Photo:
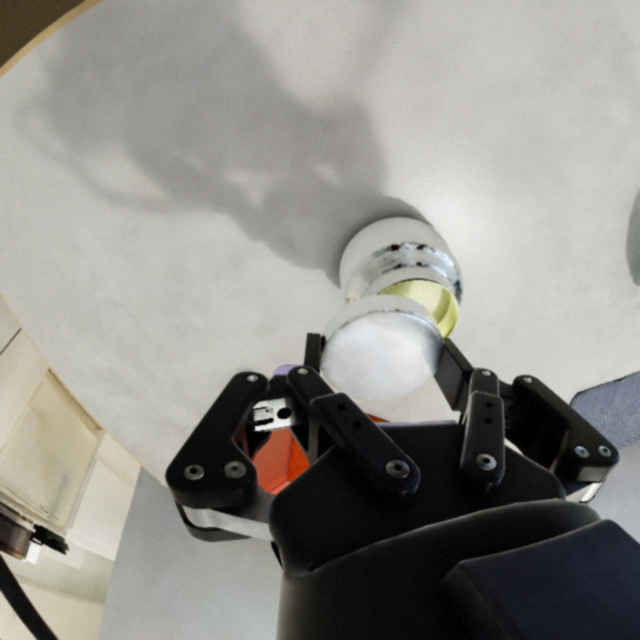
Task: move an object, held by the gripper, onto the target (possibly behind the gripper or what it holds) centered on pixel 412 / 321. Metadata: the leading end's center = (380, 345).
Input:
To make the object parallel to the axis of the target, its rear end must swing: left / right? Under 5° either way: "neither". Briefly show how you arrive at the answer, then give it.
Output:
Leading end at (380, 345)
10 mm back along its center line: (382, 358)
If it were straight, that would be at (382, 358)
The difference has a component of 0.4 px right
At about 1.97 px/mm, that's 0.4 / 1.97 = 0.2 mm
Its rear end leans asin(0.2 / 10) = 1° that way, so its leading end points left
=> neither
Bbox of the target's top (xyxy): [362, 279, 459, 356]
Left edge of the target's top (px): (363, 332)
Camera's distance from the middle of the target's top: 18.8 cm
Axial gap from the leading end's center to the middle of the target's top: 18.9 mm
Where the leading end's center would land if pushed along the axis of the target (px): (376, 322)
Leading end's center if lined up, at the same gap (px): (418, 343)
